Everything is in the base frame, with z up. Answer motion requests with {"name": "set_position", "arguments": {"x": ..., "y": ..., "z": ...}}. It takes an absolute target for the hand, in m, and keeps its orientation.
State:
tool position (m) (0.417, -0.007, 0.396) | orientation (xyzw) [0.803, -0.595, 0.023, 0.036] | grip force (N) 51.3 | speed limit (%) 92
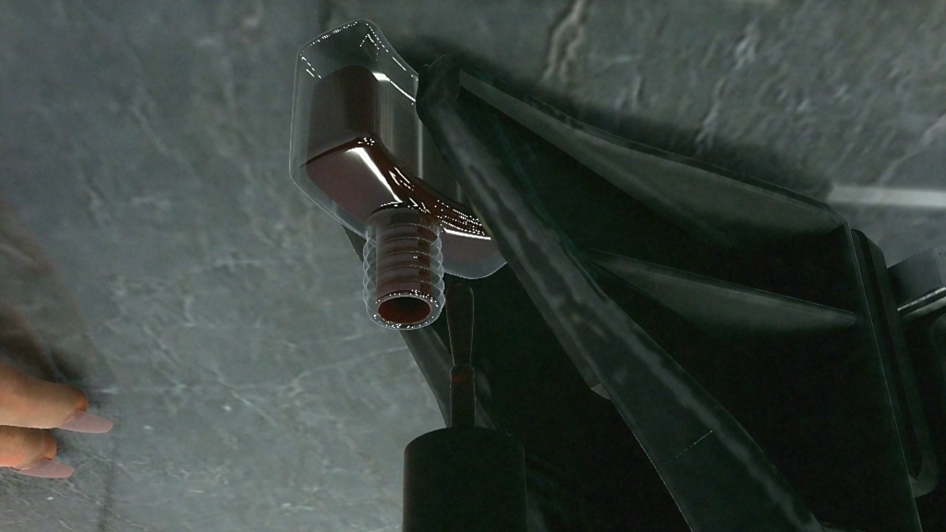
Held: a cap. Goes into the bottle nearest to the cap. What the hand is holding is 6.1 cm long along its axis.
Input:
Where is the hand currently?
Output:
(0.417, -0.007, 0.396)
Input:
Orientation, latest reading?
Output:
[0.803, -0.595, 0.023, 0.036]
